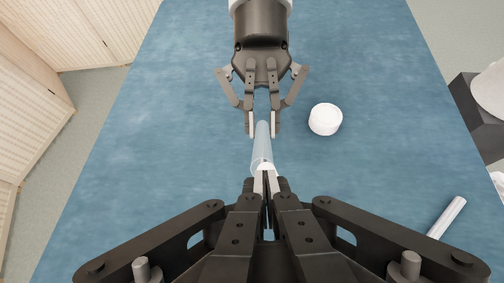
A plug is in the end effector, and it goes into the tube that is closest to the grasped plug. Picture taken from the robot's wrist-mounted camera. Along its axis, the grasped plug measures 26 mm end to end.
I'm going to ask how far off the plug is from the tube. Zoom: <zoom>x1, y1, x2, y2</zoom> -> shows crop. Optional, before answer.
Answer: <zoom>210, 110, 310, 210</zoom>
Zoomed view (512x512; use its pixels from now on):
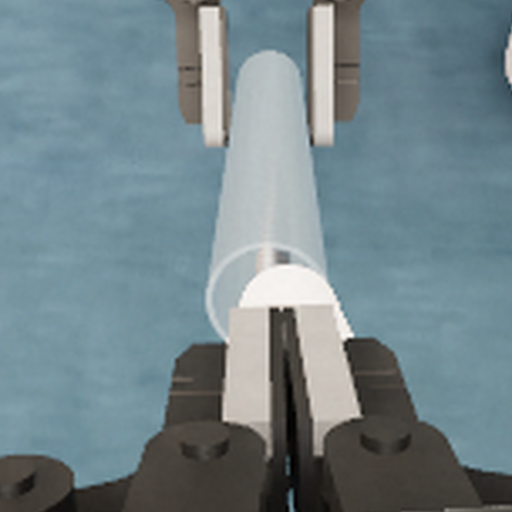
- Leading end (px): (288, 307)
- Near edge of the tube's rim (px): (266, 249)
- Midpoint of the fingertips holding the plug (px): (286, 393)
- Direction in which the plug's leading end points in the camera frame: [0.04, -0.28, 0.96]
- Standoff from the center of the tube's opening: 10.6 mm
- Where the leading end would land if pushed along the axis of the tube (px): (287, 284)
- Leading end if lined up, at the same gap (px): (268, 326)

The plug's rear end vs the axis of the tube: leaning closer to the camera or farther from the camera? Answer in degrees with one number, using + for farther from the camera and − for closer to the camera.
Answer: 2

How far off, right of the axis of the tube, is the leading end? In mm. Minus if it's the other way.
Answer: 3.3

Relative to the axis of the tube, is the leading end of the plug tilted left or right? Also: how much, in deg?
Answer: 0 degrees

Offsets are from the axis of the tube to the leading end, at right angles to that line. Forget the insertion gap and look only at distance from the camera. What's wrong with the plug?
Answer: Too close to the camera.
